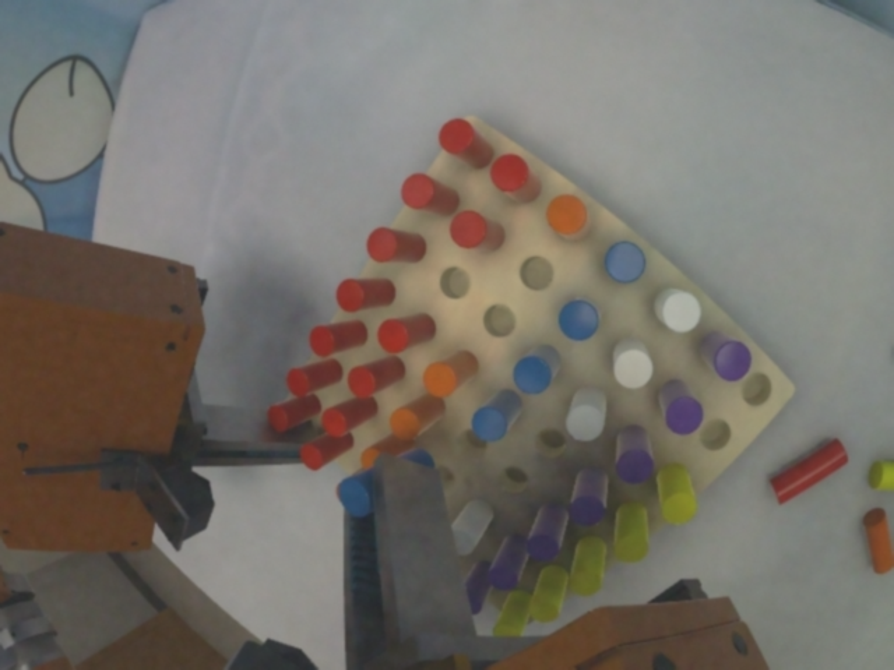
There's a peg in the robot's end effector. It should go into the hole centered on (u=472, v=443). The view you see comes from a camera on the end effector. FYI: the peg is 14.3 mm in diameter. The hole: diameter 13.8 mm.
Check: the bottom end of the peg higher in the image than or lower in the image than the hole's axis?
higher
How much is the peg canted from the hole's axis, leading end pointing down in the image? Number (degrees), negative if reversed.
4
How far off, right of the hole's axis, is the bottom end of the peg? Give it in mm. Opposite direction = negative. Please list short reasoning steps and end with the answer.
Leading end at (420, 464), hole at (472, 443)
Gap along the axis ≈ 36.2 mm
Pushed straight in, it lands at (452, 435)
Its miss has a component of 19.4 px left
Scale that way ≈ 2.01 px/mm
Offset = 19.4 / 2.01 = 9.7 mm
Answer: -9.7
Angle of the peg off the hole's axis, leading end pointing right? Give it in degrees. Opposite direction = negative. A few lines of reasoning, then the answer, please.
Leading end at (420, 464)
30 mm back along its center line: (372, 488)
If it were straight, that would be at (384, 497)
The difference has a component of 12.5 px left
At about 2.55 px/mm, that's 12.5 / 2.55 = 4.9 mm
Its rear end leans asin(4.9 / 30) = 9° that way, so its leading end points right
Answer: 9
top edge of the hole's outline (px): (472, 429)
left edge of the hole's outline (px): (458, 441)
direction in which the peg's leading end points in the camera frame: [0.51, -0.05, 0.86]
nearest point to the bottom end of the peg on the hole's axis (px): (443, 475)
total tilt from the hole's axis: 10°
